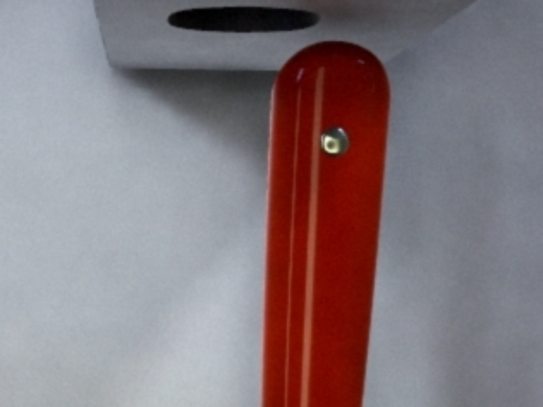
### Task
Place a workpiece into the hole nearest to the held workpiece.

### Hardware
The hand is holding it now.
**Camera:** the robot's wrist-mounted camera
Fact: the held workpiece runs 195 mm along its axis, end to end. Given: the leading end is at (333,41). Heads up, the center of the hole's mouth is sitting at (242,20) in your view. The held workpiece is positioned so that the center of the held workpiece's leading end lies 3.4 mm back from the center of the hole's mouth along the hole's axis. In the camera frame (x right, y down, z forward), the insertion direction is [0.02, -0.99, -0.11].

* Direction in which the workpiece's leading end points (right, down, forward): [0.04, -0.99, -0.12]
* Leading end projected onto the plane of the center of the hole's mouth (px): (335,20)
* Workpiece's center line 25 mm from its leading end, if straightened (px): (325,196)
